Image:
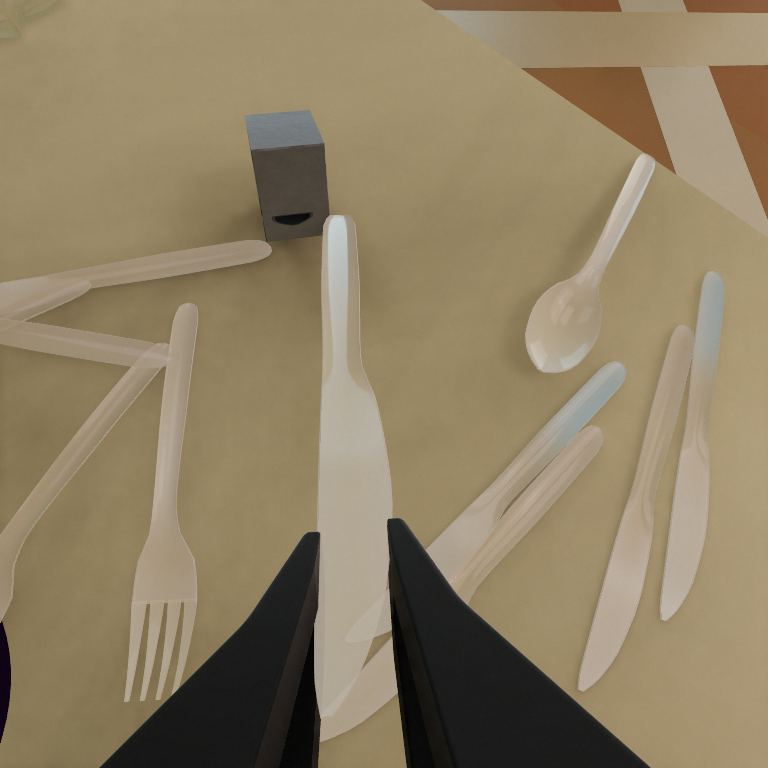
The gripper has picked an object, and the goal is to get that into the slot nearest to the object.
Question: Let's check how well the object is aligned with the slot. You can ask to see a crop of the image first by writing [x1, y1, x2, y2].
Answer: [260, 140, 450, 330]
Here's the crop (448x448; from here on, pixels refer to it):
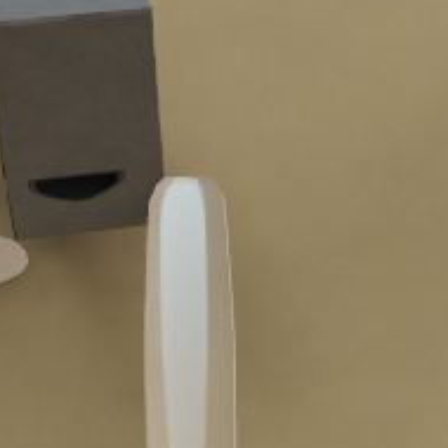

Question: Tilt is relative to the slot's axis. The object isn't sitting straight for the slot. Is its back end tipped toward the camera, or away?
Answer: Toward

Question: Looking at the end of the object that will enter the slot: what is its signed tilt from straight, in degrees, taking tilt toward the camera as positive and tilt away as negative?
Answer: -2°

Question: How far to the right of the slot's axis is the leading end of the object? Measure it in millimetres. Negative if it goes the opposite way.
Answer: 17.1

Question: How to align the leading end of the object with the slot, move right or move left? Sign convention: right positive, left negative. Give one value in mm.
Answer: -17.1

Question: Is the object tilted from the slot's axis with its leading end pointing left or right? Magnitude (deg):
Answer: 9° right

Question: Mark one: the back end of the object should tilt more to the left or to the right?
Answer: right
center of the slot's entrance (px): (77, 188)
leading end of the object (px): (186, 177)
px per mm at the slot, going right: 6.3
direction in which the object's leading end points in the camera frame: [-0.08, -0.69, 0.72]
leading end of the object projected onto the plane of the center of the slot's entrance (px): (185, 174)
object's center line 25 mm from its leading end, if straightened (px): (217, 255)
